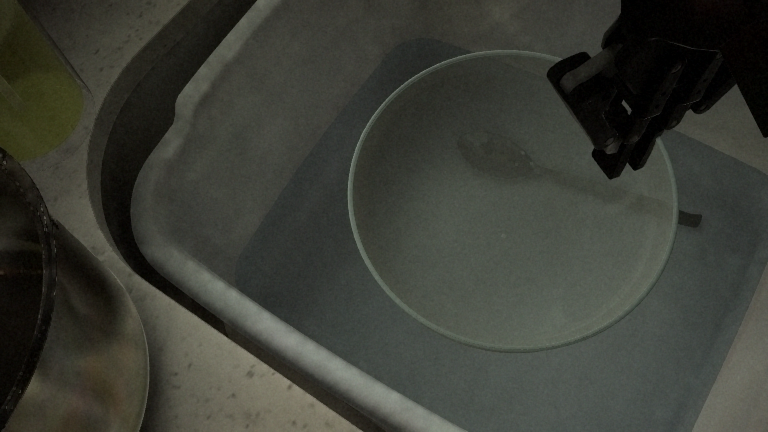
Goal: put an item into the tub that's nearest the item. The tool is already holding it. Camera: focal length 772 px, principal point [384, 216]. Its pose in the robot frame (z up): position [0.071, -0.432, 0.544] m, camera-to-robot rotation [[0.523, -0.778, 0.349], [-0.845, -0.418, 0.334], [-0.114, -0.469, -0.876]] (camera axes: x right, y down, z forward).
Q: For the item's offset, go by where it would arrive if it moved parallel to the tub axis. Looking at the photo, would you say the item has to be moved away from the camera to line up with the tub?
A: Yes
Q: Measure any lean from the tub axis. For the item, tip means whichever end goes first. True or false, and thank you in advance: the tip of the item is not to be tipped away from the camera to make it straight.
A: True
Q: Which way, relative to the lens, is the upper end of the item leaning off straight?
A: Toward the lens
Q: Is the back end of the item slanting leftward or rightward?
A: It slants rightward.
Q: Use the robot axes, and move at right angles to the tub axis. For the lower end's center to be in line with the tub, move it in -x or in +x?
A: +x
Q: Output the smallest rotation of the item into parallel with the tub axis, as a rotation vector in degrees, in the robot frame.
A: [-6, 3, 0]
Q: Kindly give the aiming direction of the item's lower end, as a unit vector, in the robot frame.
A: [0.06, 0.11, -0.99]
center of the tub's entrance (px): [501, 231]
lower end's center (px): [500, 231]
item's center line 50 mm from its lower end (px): [508, 200]
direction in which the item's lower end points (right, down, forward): [0.05, 0.38, 0.93]
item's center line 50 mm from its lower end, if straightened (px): [501, 192]
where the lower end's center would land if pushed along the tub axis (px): [499, 248]
